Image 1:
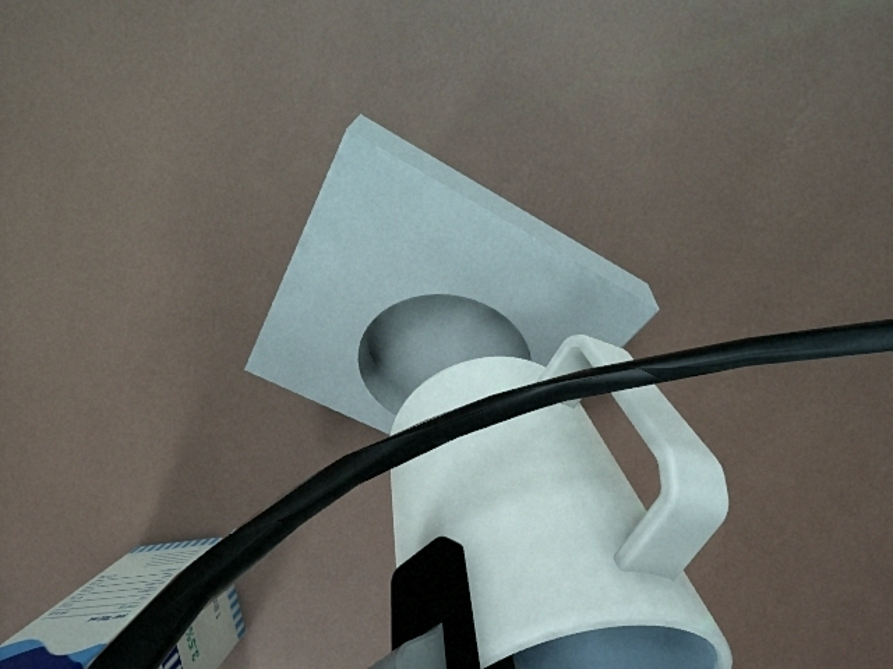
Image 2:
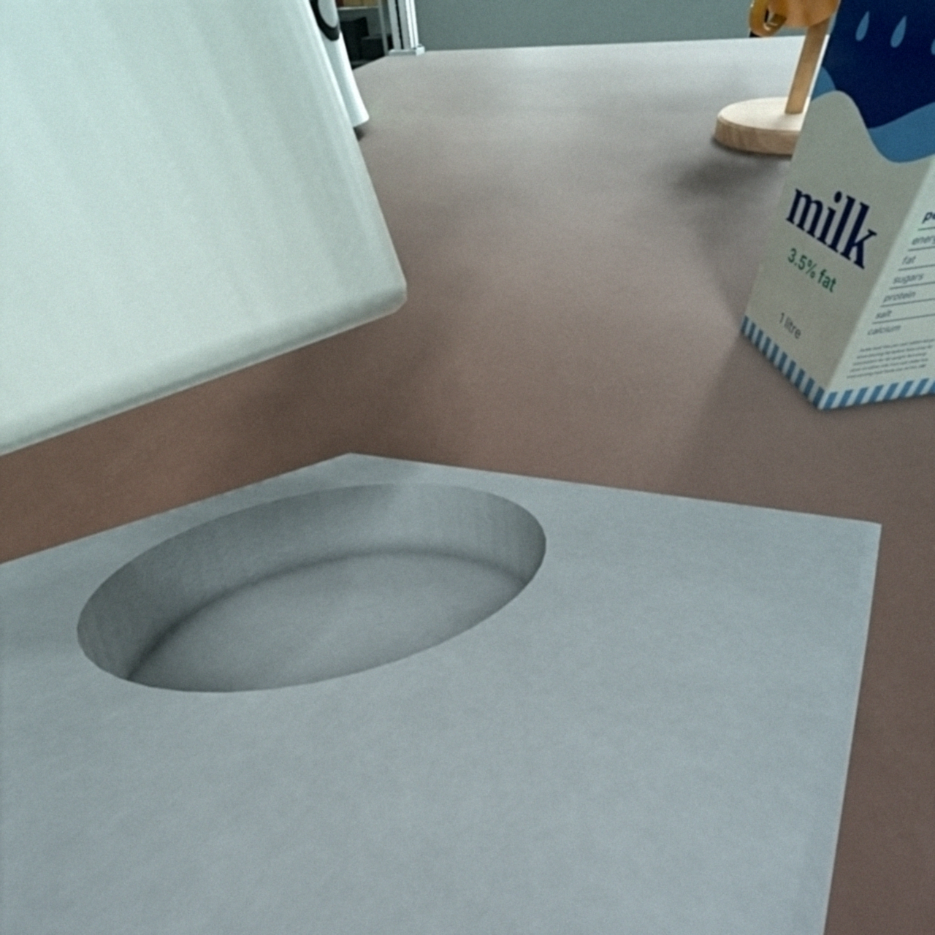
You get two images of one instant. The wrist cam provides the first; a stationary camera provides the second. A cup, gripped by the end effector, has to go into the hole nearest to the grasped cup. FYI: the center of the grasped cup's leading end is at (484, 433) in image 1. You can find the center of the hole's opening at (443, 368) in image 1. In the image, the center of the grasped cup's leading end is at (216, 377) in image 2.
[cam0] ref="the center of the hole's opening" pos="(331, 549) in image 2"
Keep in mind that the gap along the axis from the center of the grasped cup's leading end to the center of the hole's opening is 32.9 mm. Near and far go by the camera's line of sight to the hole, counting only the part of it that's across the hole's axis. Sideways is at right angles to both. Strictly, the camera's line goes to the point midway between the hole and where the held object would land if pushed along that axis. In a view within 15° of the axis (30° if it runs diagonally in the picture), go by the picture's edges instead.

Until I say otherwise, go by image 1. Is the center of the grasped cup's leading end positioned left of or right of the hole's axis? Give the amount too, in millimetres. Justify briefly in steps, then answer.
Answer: Leading end at (484, 433), hole at (443, 368)
Gap along the axis ≈ 32.9 mm
Pushed straight in, it lands at (486, 381)
Its miss has a component of 43.7 px right
Scale that way ≈ 2.17 px/mm
Offset = 43.7 / 2.17 = 20.1 mm
=> Right, 20.1 mm
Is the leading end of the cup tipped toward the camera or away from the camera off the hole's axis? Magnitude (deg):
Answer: Away, 5°
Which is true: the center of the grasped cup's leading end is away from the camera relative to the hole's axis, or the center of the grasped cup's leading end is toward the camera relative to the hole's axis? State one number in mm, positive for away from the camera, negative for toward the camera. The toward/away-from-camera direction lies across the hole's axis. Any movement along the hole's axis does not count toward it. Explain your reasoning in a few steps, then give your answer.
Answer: Image 1: leading end at (484, 433), hole at (443, 368)
Image 2: leading end at (216, 377), hole at (331, 549)
Let g be the gap along the axis, d the offset away from image 1's camera, and s the offset to the right in image 1
s ≈ 20.2 mm
In image 1 it looks 23.7 mm out along the axis: 0.64 g + 0.77 d - 0.05 s = 23.7
In image 2 it looks 35.8 mm out along the axis: 0.93 g + 0.33 d + 0.18 s = 35.8
Solving: g = 32.9 mm, d = 4.7 mm
=> 4.7
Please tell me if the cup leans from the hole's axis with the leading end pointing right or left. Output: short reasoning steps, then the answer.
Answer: Leading end at (484, 433)
50 mm back along its center line: (517, 534)
If it were straight, that would be at (480, 542)
The difference has a component of 35.1 px right
At about 3.03 px/mm, that's 35.1 / 3.03 = 11.6 mm
Its tail end leans asin(11.6 / 50) = 13° that way, so its leading end points left
=> Left
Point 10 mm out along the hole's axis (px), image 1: (441, 383)
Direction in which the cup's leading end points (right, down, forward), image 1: [-0.15, -0.51, 0.85]
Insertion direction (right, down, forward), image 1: [0.09, -0.58, 0.81]
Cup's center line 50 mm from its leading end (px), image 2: (73, 83)
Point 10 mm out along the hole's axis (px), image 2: (322, 499)
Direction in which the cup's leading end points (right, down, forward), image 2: [0.33, 0.90, 0.29]
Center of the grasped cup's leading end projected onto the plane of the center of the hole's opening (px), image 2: (250, 538)
